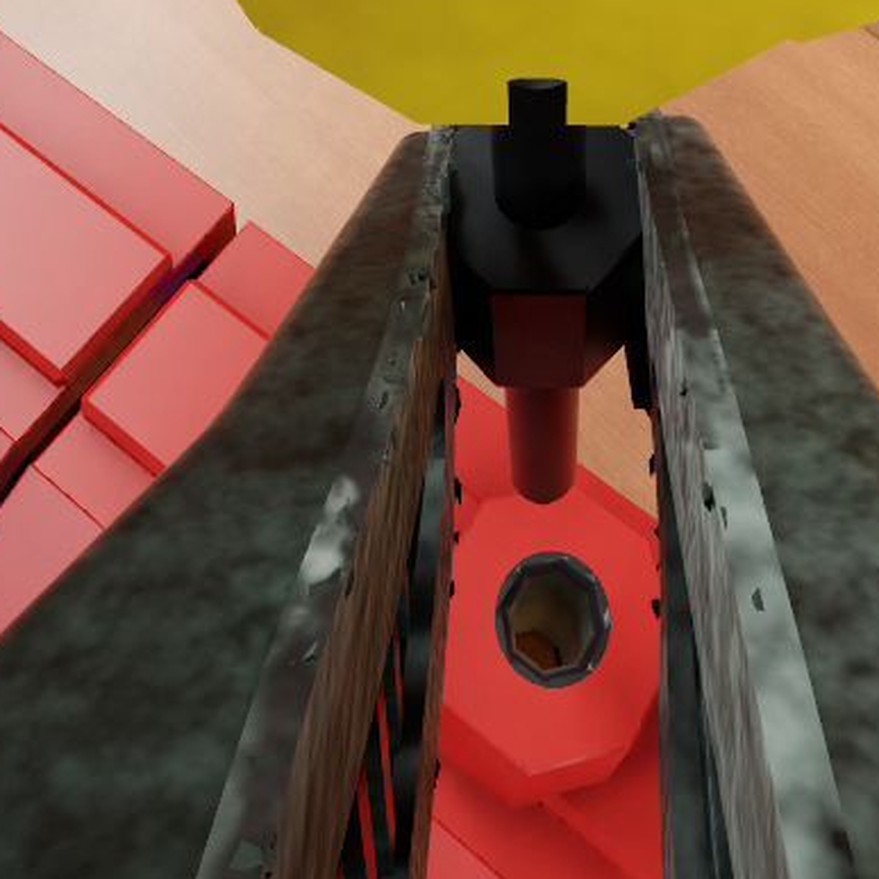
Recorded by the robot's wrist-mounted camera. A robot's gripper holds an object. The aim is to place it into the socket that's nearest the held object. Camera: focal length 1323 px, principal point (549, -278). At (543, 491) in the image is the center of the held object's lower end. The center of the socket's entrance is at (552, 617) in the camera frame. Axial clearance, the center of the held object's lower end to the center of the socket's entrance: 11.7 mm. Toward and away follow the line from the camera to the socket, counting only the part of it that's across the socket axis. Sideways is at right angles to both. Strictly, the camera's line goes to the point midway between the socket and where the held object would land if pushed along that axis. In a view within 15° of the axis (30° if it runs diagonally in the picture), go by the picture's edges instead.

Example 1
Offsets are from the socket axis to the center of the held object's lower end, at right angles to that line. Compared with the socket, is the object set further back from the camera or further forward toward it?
Further back

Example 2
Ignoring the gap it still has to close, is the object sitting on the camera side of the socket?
No
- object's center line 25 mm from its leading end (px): (541, 376)
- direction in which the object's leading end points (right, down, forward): [0.00, 0.75, 0.66]
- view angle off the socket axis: 15°
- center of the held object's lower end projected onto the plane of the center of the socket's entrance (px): (528, 532)
